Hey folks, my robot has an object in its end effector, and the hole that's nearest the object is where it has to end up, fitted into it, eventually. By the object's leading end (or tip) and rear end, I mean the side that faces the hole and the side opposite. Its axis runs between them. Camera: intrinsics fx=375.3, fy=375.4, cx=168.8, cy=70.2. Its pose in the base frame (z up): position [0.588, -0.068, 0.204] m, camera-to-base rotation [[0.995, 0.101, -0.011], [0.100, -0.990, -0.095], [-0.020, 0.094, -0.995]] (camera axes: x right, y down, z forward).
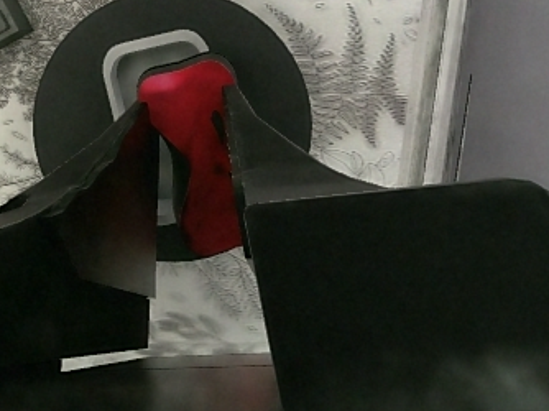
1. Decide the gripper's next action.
Tilt the object's rear end 5 degrees up in the image, pivoting on its leading end. Turn it 3 degrees clockwise, as seen from its rear end. Move the object 14 mm left and 3 mm up in the image. Then slide it straight in.
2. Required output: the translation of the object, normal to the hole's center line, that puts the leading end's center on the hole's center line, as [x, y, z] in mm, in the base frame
[-13.9, 1.5, 0.0]
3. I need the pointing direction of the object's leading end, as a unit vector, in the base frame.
[0.00, 0.09, -1.00]
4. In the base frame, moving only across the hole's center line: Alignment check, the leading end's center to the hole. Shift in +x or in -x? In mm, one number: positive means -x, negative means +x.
14
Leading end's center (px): (202, 141)
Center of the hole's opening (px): (171, 130)
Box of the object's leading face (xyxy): [138, 51, 264, 224]
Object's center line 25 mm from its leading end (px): (207, 167)
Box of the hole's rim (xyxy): [104, 36, 236, 219]
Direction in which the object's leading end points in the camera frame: [0.03, -0.19, 0.98]
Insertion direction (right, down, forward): [0.02, -0.09, 1.00]
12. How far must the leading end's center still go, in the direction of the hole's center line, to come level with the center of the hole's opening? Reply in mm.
Hard to tell when looking along the axis: about 0 to 17 mm. A side view would help.
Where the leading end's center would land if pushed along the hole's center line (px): (201, 136)
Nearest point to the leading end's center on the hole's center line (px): (171, 135)
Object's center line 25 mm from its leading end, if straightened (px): (207, 161)
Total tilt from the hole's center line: 5 degrees
